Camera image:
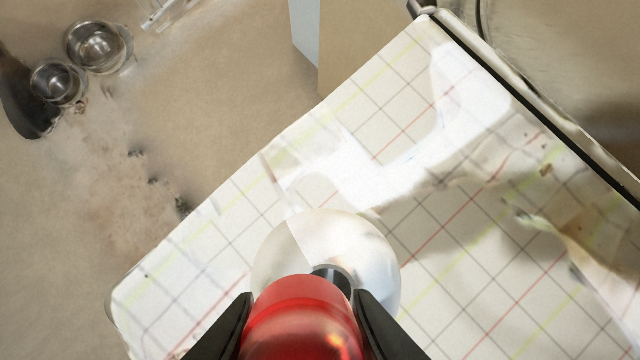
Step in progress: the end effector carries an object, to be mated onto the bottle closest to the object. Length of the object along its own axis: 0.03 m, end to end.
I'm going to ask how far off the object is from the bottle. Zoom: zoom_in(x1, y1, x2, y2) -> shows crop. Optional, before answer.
zoom_in(260, 180, 440, 360)
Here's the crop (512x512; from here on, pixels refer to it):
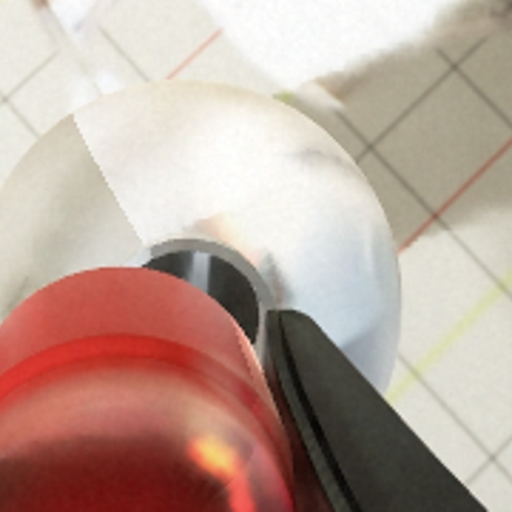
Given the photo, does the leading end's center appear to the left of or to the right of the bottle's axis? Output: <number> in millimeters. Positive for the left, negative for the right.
+6.8
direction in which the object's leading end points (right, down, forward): [-0.05, 0.02, 1.00]
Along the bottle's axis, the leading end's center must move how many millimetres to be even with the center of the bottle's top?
Can't tell exactly from nearly end-on: probably 15 to 28 mm. A look from the side would help.
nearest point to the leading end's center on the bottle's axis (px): (189, 370)
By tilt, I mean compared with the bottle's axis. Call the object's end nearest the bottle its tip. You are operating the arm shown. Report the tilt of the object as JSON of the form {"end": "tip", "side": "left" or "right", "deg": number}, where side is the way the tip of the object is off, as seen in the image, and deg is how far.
{"end": "tip", "side": "left", "deg": 3}
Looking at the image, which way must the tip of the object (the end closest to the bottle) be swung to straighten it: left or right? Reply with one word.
right
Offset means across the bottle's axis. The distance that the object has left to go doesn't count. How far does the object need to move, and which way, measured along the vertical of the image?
3.5 mm toward the top
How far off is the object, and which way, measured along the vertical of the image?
3.5 mm toward the bottom
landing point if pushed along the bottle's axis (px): (132, 362)
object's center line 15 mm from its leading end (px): (118, 483)
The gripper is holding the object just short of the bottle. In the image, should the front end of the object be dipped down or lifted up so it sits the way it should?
down
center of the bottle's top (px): (188, 332)
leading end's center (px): (118, 408)
